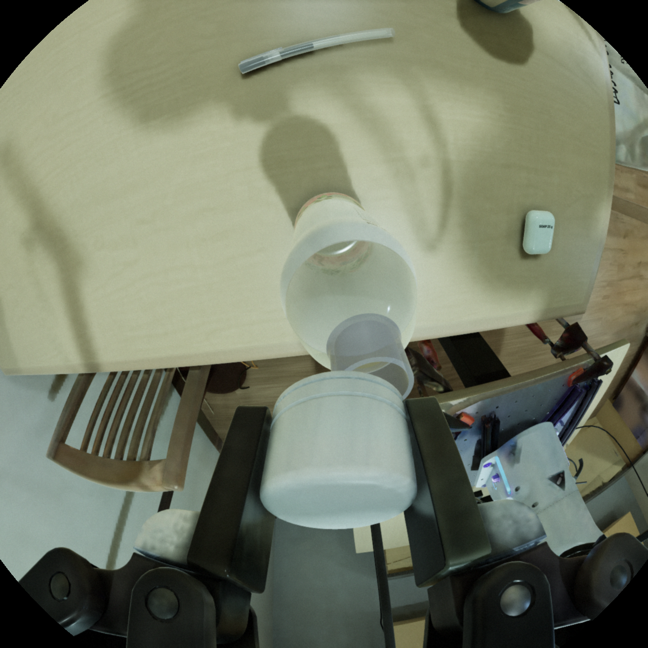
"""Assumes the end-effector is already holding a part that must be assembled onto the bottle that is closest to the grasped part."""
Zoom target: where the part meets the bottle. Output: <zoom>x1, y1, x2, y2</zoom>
<zoom>160, 270, 450, 560</zoom>
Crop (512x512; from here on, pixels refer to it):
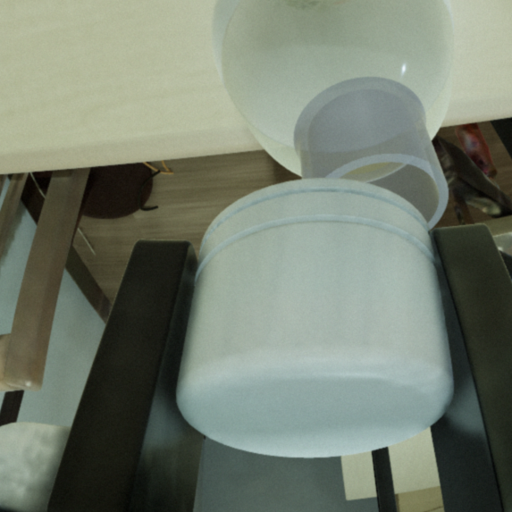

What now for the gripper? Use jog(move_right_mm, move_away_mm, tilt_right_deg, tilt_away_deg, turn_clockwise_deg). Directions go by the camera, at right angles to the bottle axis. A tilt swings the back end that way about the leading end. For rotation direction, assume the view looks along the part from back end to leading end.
jog(10.3, 8.4, 3, 3, 0)

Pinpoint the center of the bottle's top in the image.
(377, 210)

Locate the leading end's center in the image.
(316, 261)

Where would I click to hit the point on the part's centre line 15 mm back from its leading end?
(319, 358)

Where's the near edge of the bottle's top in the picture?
(371, 155)

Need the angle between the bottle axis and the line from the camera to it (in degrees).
48

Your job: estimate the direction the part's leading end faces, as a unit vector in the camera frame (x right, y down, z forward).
[0.02, -0.51, 0.86]

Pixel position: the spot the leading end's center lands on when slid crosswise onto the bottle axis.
(393, 281)

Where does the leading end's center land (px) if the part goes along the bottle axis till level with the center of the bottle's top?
(309, 187)
